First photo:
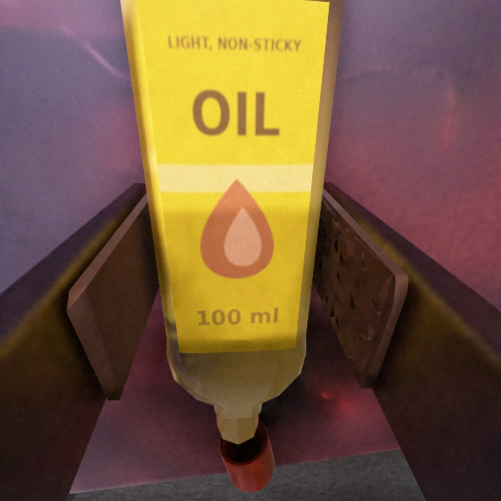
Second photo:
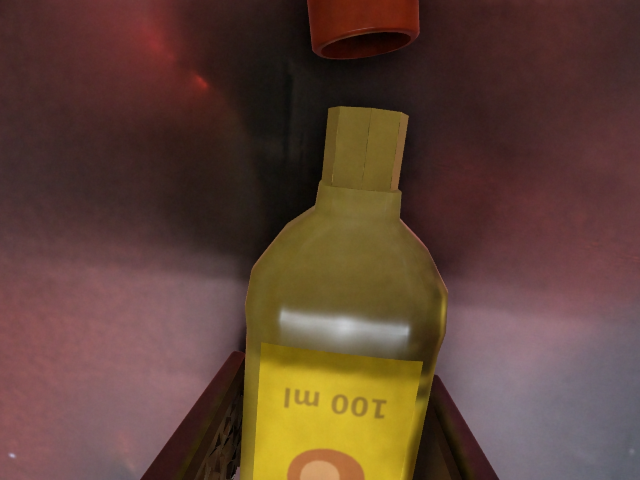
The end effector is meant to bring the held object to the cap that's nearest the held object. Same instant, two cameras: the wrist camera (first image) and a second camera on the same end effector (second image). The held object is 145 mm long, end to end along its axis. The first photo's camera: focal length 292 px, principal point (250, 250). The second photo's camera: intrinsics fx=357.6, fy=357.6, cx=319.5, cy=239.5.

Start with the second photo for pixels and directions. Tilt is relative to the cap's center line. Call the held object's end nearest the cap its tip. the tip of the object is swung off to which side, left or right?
right

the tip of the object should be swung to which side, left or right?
left

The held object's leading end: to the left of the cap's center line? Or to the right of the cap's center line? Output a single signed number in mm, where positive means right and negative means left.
-0.2

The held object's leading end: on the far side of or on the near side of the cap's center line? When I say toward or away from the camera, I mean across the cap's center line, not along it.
Near side
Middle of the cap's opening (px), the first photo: (243, 439)
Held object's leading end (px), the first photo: (237, 423)
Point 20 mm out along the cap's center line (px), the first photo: (232, 406)
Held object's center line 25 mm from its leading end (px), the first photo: (237, 376)
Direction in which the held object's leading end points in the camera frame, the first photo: [-0.01, 0.91, 0.42]
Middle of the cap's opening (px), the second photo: (365, 46)
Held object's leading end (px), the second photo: (368, 111)
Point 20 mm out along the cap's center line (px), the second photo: (372, 152)
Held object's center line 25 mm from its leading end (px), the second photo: (353, 233)
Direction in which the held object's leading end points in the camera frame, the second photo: [0.10, -0.96, -0.26]
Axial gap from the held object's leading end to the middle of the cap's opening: 12.1 mm
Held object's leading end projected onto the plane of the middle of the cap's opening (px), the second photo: (363, 44)
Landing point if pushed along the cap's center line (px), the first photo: (244, 442)
